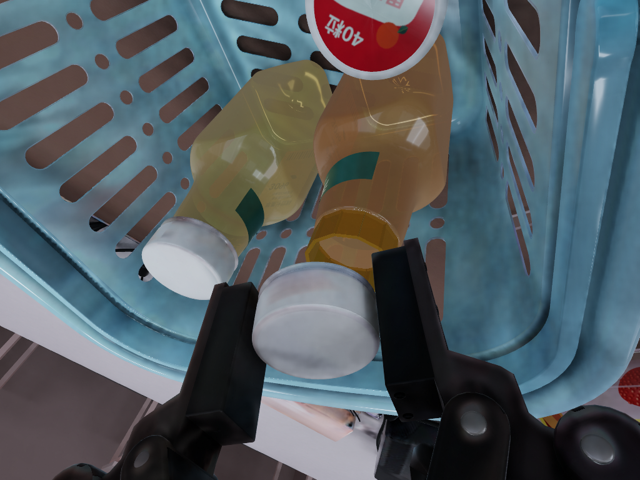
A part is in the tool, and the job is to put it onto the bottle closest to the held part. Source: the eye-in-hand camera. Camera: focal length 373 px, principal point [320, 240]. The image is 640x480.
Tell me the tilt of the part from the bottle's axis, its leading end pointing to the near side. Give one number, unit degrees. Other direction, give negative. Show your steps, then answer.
Leading end at [317, 303]
10 mm back along its center line: [316, 328]
If it were straight, that would be at [308, 329]
The difference has a component of 2.3 px to the near side
At about 1.58 px/mm, that's 2.3 / 1.58 = 1.5 mm
Its rear end leans asin(1.5 / 10) = 9° that way, so its leading end points to the far side
=> -9
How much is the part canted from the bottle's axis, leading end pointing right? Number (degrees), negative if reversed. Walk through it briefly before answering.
Leading end at [317, 303]
10 mm back along its center line: [316, 328]
If it were straight, that would be at [308, 329]
The difference has a component of 7.1 px right
At about 3.2 px/mm, that's 7.1 / 3.2 = 2.2 mm
Its rear end leans asin(2.2 / 10) = 13° that way, so its leading end points left
=> -13
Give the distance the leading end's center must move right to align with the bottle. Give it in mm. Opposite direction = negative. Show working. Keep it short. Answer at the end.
Leading end at [317, 303], bottle at [348, 266]
Gap along the axis ≈ 18.4 mm
Pushed straight on, it lands at [331, 262]
Its miss has a component of 17.5 px left
Scale that way ≈ 2.76 px/mm
Offset = 17.5 / 2.76 = 6.3 mm
=> 6.3
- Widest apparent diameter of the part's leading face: 118 px
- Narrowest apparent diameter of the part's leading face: 77 px
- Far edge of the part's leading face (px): [309, 337]
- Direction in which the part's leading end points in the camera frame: [0.03, -0.65, 0.76]
